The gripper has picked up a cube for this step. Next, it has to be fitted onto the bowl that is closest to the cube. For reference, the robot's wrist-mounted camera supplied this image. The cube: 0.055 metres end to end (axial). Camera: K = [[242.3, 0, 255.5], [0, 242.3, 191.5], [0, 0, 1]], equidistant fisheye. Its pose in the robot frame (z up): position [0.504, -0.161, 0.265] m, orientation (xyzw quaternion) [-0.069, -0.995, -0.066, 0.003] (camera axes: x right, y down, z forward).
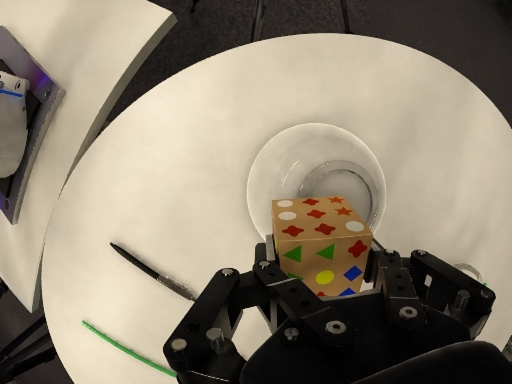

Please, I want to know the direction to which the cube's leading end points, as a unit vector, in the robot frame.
[-0.05, -0.25, -0.97]

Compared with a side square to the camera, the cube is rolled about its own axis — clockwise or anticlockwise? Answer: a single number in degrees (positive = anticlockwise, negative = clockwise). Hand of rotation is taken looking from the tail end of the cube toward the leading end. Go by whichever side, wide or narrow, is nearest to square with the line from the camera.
-19

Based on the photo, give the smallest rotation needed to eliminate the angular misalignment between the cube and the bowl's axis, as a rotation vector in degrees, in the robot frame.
[14, -3, 0]

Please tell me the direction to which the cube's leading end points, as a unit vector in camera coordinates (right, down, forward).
[0.00, -0.38, 0.93]

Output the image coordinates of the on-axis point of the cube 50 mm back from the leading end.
[322, 272]

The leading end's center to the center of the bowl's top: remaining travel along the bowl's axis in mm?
10 mm

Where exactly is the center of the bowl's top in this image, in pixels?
[339, 205]

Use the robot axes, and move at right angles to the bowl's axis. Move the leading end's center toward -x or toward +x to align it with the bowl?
-x

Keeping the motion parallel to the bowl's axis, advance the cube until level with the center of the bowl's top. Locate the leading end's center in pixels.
[304, 225]

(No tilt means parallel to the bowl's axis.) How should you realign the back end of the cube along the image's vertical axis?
Tilt it up

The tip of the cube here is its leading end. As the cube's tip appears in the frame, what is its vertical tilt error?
Tip tilted up

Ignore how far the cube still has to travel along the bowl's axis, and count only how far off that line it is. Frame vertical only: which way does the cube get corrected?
Toward the top

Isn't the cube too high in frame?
No

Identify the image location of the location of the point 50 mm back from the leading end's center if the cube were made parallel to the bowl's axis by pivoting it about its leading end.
[325, 253]

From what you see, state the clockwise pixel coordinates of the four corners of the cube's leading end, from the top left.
[271, 199], [343, 194], [336, 254], [273, 259]

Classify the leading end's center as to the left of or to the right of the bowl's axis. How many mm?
left, 29 mm

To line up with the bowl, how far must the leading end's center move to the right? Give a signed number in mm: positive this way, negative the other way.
+29
